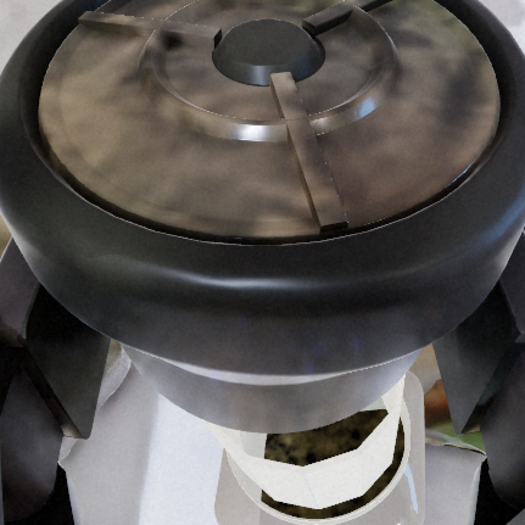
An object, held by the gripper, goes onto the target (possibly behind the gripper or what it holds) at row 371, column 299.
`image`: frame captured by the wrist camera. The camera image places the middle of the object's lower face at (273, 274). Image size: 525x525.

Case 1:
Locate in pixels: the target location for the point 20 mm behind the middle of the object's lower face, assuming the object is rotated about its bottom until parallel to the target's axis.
(247, 169)

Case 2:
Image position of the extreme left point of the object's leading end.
(112, 300)

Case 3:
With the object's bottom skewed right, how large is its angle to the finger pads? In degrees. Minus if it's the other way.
1

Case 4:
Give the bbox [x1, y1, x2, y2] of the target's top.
[195, 287, 405, 470]

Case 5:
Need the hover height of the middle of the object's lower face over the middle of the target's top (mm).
33

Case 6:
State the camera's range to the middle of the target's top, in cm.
10.2 cm

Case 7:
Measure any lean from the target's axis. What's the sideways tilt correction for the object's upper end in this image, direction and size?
Left, 7°

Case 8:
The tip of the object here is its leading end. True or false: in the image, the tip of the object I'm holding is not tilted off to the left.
False

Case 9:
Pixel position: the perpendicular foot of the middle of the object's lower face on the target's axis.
(273, 271)

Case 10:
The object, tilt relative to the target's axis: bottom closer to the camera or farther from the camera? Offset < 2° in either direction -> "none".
Farther

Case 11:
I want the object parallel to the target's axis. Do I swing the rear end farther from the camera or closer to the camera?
Farther

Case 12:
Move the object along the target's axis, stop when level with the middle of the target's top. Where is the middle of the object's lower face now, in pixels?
(299, 373)

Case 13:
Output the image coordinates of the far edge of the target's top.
(278, 289)

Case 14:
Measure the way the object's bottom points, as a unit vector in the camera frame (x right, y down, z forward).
[-0.02, 0.69, 0.73]

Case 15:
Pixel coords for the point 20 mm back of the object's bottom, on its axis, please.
(271, 179)
